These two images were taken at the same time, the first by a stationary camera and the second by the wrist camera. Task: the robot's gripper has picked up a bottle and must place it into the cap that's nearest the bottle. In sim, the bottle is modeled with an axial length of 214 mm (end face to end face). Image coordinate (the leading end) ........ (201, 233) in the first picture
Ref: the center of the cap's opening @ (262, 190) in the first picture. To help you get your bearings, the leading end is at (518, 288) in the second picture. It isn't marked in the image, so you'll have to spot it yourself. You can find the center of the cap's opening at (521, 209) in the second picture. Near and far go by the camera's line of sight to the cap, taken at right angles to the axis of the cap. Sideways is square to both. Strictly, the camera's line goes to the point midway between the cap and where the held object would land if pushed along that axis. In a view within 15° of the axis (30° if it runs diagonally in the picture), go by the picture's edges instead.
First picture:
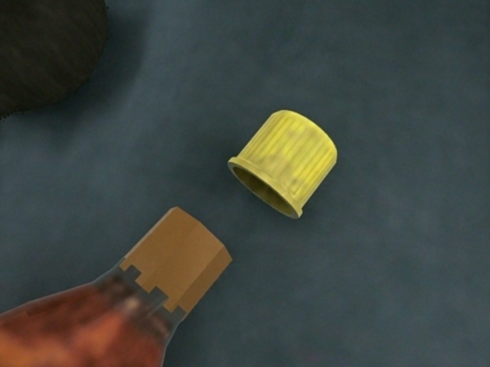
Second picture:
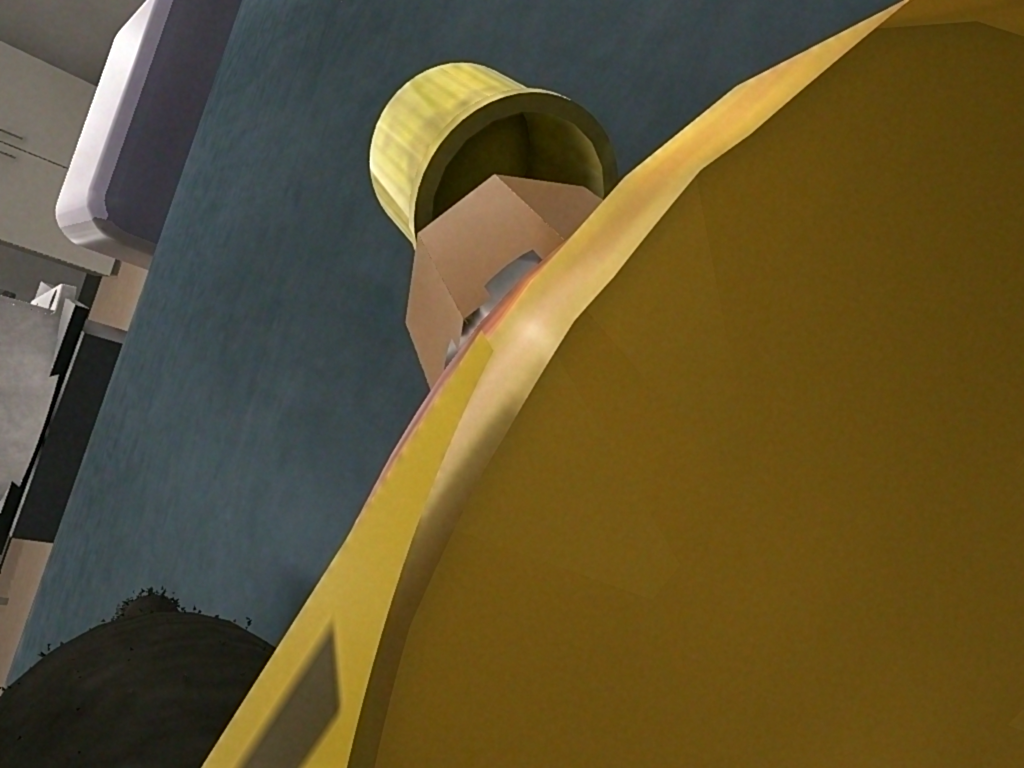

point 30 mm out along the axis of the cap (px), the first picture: (210, 256)
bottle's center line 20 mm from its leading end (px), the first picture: (157, 282)
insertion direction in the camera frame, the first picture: [0.62, -0.77, 0.17]
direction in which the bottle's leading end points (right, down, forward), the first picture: [0.62, -0.70, 0.36]
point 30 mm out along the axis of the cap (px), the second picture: (632, 300)
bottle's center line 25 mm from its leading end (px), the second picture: (596, 391)
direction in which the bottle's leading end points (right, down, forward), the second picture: [-0.26, -0.46, 0.85]
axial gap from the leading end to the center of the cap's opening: 25.7 mm
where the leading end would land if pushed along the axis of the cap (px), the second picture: (437, 209)
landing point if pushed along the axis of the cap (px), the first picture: (249, 173)
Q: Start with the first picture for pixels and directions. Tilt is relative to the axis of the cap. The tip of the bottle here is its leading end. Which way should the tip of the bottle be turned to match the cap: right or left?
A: Left
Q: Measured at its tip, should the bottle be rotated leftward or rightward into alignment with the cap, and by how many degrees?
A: Leftward, 2°
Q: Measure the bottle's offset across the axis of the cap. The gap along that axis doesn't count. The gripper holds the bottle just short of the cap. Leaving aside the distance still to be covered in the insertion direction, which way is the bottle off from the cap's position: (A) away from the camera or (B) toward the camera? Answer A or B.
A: B
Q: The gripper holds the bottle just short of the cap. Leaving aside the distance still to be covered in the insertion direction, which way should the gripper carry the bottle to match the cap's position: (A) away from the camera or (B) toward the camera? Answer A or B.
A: A
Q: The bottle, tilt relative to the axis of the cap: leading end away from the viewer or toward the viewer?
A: away
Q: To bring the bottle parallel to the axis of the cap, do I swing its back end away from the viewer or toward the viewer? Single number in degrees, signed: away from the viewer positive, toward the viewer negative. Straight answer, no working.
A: 12
